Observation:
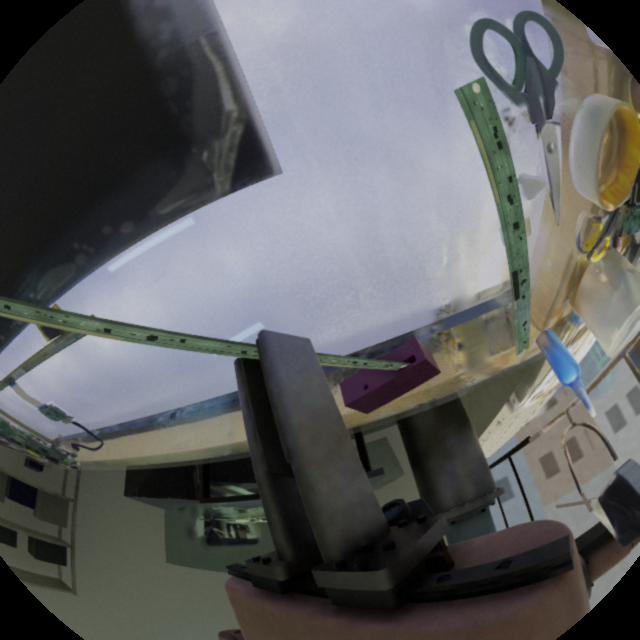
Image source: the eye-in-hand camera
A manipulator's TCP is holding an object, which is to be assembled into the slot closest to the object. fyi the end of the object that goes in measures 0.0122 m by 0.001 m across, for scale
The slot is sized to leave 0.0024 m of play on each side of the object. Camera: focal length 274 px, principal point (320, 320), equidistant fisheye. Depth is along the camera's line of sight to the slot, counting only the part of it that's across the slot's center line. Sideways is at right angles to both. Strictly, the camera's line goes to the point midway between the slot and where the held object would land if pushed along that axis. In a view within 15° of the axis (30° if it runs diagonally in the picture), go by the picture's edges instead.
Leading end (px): (403, 366)
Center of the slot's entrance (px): (406, 363)
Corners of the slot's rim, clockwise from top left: (395, 365), (413, 354), (416, 360), (398, 371)
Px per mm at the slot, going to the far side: 1.1
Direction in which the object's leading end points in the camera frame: [0.71, 0.17, 0.68]
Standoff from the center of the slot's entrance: 2.5 mm
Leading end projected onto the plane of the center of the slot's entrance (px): (404, 367)

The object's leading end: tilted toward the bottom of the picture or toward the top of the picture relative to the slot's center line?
Up

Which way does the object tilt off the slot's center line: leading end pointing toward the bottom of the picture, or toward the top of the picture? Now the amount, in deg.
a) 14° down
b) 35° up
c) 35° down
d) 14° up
d

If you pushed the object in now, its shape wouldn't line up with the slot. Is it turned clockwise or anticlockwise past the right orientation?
It's turned clockwise past it.

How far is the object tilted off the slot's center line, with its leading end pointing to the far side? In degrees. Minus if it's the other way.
8

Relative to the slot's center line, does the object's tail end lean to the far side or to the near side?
Near side

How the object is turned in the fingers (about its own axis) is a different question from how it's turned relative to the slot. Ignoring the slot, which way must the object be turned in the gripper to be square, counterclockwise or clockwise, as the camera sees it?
It must be turned counterclockwise in the gripper.
